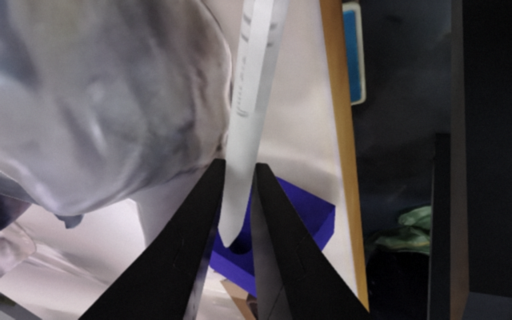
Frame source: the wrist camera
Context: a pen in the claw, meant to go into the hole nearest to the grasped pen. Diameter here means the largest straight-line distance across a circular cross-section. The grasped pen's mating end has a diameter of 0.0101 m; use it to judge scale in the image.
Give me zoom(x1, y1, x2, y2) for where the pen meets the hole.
zoom(170, 190, 280, 300)
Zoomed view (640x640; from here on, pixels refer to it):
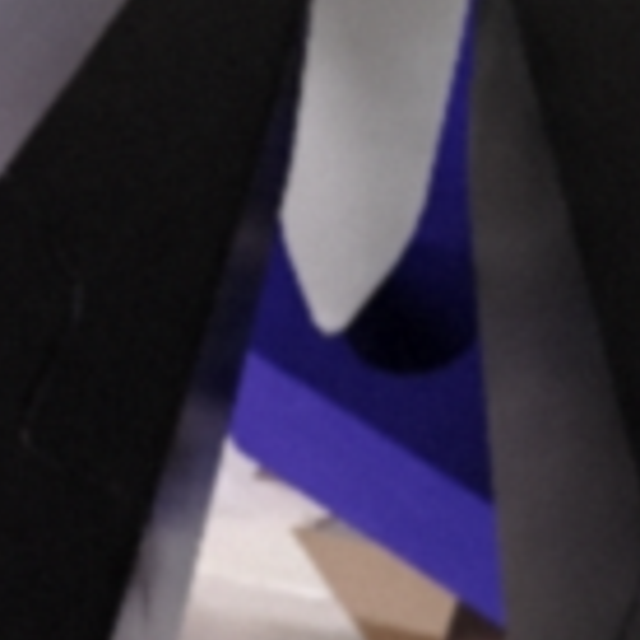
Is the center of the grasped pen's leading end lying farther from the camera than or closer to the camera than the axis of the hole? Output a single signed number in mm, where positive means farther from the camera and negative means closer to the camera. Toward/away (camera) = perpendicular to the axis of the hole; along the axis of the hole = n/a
-4.8
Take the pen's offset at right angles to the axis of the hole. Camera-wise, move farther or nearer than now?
Farther
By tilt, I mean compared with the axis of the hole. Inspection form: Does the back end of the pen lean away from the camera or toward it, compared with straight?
The back end leans 5° toward the camera.
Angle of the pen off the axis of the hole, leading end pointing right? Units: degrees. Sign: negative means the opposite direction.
-13
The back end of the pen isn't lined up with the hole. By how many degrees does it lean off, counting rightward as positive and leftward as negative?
+13°
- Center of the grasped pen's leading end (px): [328, 334]
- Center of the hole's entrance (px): [413, 306]
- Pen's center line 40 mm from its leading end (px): [375, 45]
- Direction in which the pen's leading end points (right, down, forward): [-0.13, 0.62, 0.78]
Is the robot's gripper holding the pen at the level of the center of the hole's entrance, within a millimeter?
No
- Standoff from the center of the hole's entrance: 8.3 mm
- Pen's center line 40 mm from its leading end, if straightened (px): [228, 31]
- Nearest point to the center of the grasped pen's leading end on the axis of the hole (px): [398, 254]
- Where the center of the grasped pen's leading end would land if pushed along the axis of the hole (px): [345, 385]
